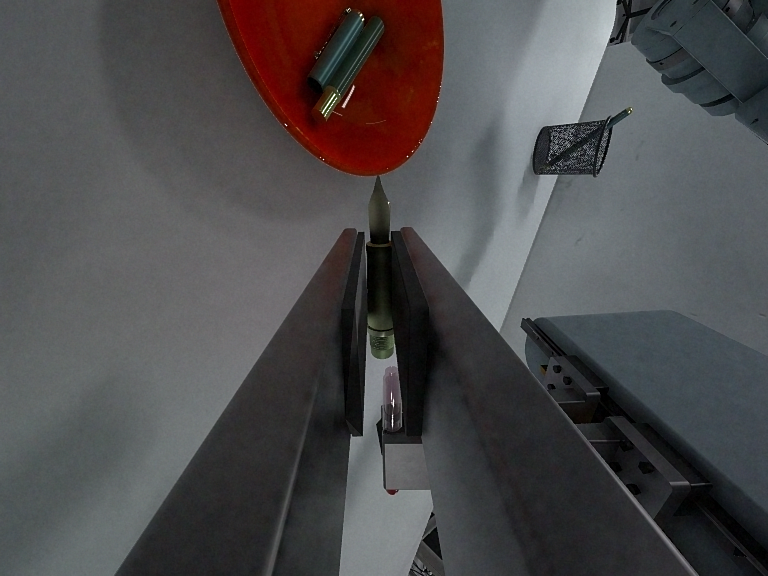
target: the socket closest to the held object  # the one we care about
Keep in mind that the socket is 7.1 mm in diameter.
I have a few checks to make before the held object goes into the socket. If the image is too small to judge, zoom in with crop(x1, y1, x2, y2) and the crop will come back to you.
crop(330, 330, 460, 460)
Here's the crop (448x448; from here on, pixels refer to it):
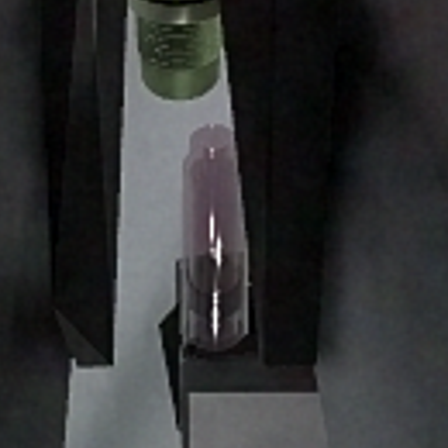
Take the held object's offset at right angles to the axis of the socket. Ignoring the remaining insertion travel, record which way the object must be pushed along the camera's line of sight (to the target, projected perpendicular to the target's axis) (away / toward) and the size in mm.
Away, 2.4 mm
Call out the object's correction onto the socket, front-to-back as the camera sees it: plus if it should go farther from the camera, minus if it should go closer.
+2.4 mm
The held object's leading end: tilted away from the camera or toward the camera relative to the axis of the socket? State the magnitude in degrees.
0 degrees
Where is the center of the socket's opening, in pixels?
[180, 77]
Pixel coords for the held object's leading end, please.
[214, 141]
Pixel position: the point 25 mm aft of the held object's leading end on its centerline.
[214, 307]
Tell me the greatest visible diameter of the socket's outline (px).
67 px
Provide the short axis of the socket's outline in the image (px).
41 px
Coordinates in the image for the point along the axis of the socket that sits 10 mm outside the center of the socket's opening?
[182, 150]
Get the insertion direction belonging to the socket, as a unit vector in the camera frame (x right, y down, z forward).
[-0.01, -0.91, -0.41]
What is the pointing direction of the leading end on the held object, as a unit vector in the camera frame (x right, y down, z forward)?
[-0.01, -0.91, -0.41]
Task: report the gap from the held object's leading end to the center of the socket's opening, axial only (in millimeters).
6.7 mm
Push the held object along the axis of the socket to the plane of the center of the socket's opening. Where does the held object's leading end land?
[214, 90]
